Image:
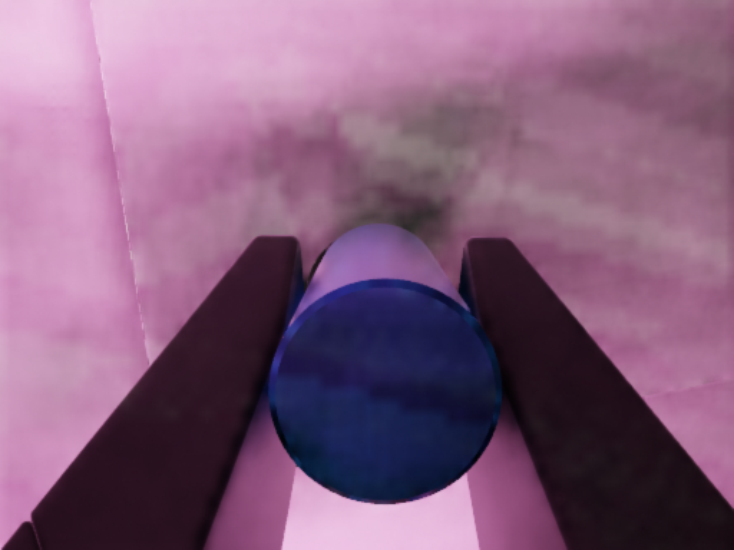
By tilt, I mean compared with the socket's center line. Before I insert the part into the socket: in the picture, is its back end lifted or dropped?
Lifted
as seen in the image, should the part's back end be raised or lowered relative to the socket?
it should be lowered.
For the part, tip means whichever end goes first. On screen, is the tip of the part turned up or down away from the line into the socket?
down
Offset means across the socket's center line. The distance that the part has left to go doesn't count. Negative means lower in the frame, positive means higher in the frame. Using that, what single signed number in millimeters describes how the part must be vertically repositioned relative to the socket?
-3 mm
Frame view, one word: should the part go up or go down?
down
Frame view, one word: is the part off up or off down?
up
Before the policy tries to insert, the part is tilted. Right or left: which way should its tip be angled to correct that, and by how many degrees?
Left, 15 degrees
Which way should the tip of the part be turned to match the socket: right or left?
Left
